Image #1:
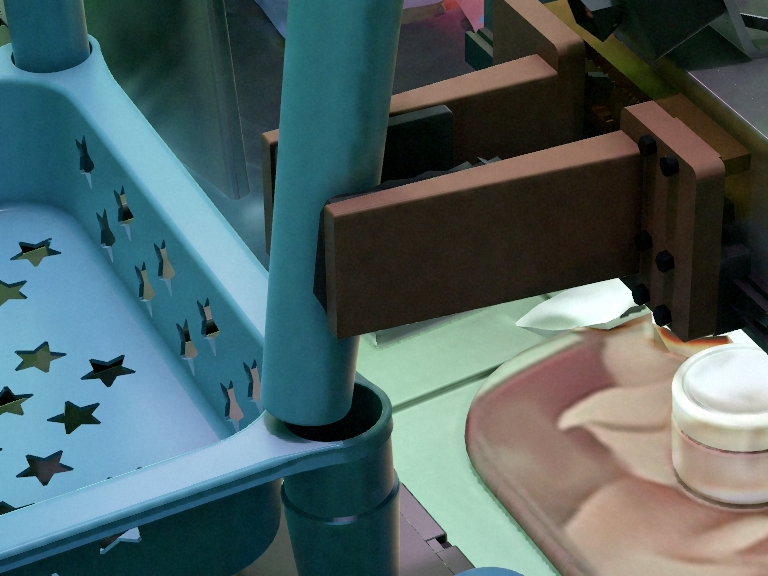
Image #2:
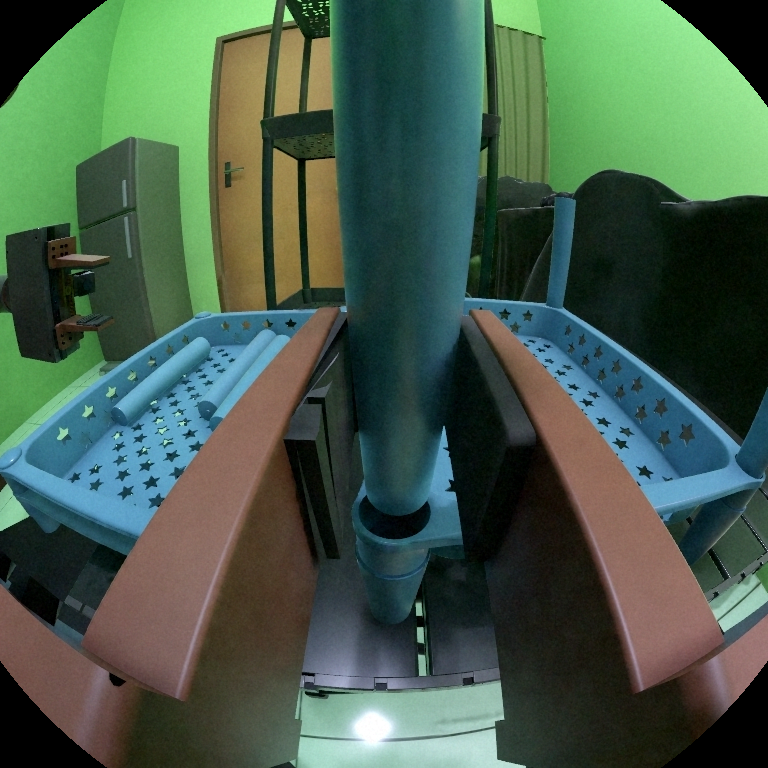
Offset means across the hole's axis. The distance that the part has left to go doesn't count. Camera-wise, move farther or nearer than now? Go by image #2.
Nearer

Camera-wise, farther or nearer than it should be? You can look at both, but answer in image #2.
Farther

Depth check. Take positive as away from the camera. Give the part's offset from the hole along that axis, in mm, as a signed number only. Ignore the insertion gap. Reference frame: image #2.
+5.1

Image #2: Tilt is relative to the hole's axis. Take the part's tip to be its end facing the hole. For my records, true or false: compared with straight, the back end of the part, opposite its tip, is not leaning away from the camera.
True

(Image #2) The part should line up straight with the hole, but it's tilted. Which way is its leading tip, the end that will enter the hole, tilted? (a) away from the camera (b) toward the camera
a

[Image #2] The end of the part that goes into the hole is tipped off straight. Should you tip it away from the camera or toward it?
toward

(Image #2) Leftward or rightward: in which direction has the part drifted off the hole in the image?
Rightward

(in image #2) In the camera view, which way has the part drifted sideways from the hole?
To the right
